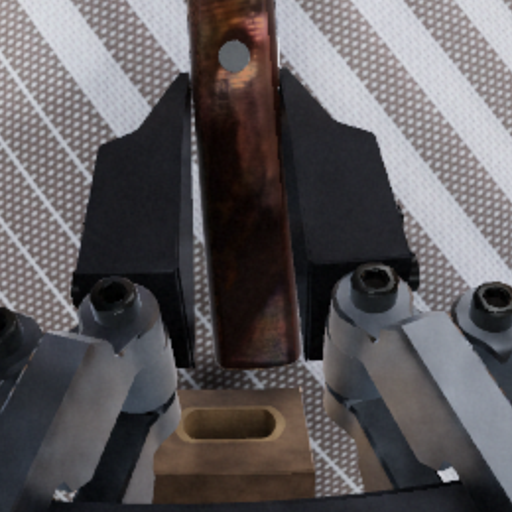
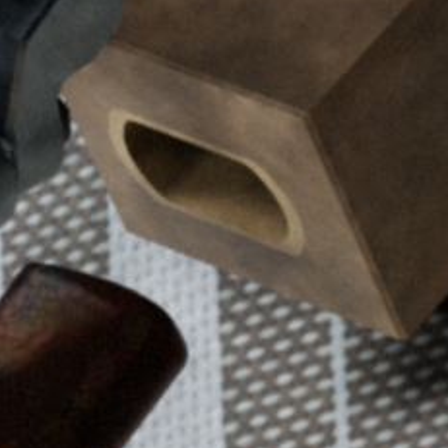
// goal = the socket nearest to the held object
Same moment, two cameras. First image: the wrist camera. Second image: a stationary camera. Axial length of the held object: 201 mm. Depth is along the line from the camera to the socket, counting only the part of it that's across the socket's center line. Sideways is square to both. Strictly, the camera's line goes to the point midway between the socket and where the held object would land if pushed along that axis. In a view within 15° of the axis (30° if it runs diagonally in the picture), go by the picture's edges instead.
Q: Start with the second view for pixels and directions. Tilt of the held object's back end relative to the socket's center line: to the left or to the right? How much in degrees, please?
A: right, 5.2°

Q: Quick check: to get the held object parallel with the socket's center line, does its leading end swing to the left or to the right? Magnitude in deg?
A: right, 5.2°

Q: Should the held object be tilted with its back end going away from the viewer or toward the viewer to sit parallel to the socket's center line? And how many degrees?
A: toward, 0.8°

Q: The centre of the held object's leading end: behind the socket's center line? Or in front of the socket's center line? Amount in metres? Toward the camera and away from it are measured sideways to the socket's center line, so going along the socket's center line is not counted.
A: behind, 0.0105 m

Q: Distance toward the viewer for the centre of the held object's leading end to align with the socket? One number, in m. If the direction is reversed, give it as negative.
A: 0.0105

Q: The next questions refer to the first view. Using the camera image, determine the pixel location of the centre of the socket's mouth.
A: (229, 423)

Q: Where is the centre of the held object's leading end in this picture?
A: (258, 364)

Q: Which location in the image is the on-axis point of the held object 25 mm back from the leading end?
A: (249, 252)

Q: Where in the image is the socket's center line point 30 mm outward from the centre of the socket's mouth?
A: (224, 294)

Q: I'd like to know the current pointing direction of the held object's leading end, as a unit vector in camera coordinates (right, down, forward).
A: [0.06, 1.00, 0.07]

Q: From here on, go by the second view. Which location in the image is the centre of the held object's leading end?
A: (118, 296)

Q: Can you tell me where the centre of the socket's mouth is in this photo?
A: (205, 182)

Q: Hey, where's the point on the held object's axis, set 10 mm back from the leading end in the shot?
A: (56, 380)

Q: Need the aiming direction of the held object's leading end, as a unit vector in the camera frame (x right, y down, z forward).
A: [0.54, -0.74, 0.41]

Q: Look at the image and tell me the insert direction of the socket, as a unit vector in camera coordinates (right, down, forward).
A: [0.60, -0.68, 0.42]

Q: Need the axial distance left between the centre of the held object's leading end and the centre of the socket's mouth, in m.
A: 0.0093 m

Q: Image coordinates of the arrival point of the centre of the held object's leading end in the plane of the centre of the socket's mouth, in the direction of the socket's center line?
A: (183, 225)

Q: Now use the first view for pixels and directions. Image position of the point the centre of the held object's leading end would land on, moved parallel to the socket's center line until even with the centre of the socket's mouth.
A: (259, 400)
